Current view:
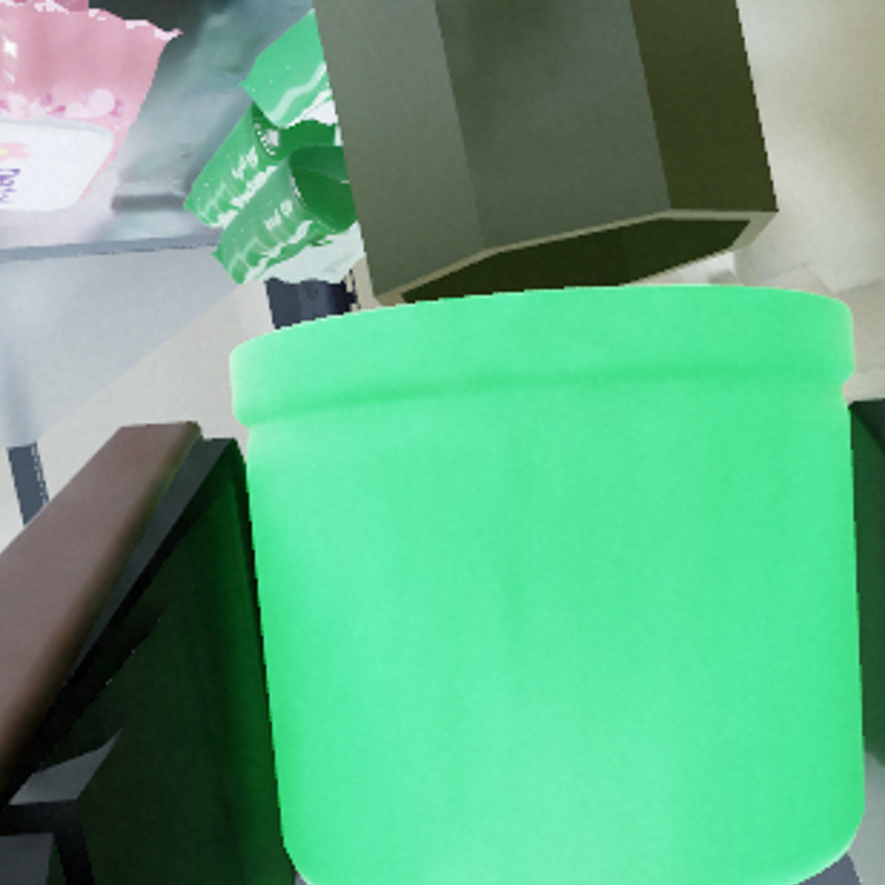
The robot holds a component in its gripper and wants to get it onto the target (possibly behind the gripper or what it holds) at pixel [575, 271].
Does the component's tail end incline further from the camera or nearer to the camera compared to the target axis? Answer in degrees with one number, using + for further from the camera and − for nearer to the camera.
-1
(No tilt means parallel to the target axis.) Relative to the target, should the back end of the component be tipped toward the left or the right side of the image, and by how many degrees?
Toward the right side, 8 degrees
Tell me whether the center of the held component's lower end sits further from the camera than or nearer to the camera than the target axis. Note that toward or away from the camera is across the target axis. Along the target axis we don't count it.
nearer
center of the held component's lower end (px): x=538, y=339
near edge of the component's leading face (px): x=520, y=290
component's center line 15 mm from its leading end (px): x=559, y=637
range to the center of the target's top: 7.4 cm
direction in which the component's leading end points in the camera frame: [-0.07, -1.00, -0.02]
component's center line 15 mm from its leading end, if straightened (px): x=599, y=631
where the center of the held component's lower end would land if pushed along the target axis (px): x=518, y=243
